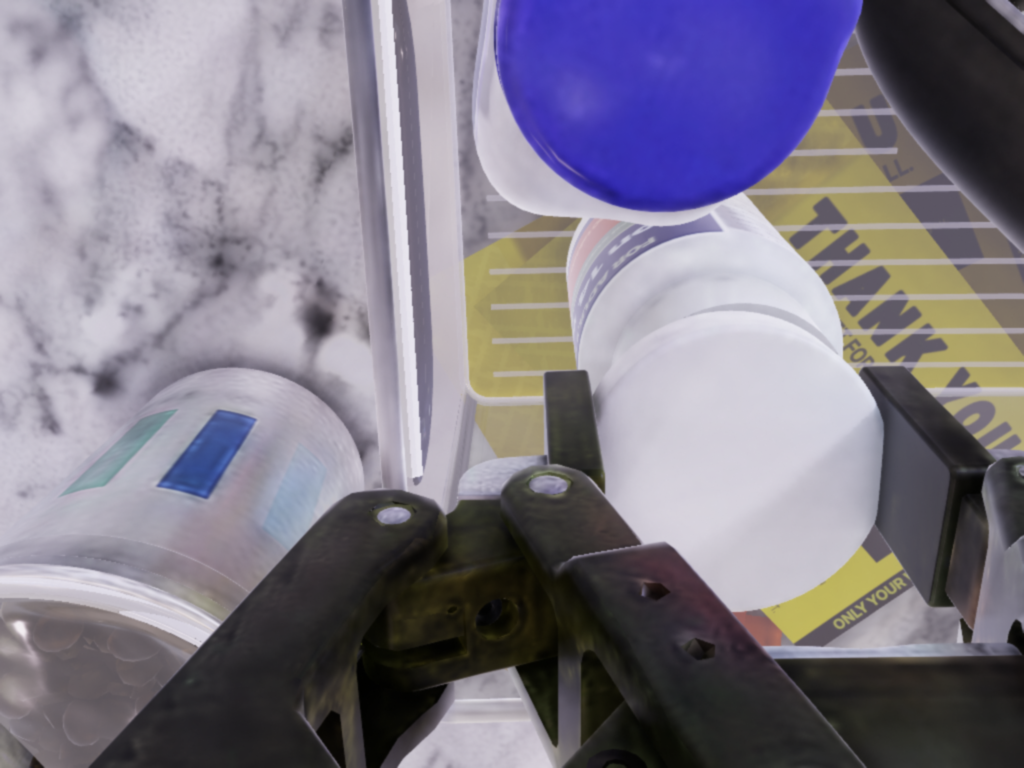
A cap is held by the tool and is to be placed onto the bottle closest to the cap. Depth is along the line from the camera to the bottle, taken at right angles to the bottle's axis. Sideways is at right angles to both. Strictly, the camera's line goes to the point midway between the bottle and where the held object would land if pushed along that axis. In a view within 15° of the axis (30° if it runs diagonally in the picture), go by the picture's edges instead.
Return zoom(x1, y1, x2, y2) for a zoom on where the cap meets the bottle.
zoom(520, 140, 990, 610)
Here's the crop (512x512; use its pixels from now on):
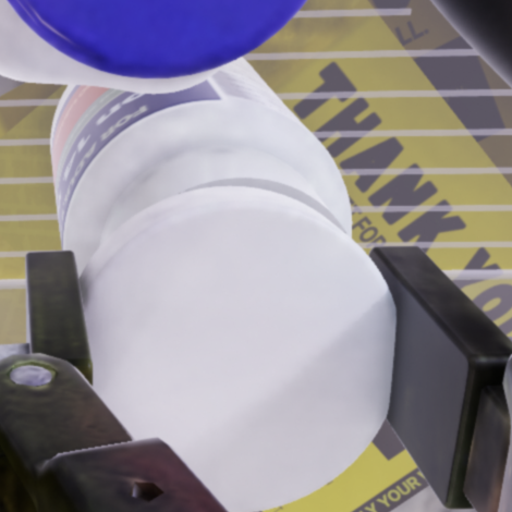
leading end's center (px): (220, 339)
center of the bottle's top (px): (233, 297)
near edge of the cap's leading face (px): (162, 198)
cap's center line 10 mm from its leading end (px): (233, 364)
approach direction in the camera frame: [0.01, -0.40, 0.92]
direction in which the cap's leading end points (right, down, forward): [0.02, -0.27, 0.96]
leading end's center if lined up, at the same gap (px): (253, 344)
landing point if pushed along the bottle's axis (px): (203, 293)
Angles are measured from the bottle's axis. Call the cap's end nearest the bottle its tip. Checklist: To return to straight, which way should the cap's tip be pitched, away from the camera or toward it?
The tip should be pitched 7° toward the camera.
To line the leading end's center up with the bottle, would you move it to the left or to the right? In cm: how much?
right, 0.41 cm
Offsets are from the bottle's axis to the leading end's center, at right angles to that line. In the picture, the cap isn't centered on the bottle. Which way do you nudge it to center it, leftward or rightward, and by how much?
Rightward, 4.1 mm
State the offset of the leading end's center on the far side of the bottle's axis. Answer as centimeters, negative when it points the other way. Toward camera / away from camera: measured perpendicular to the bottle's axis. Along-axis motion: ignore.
-0.26
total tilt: 8 degrees
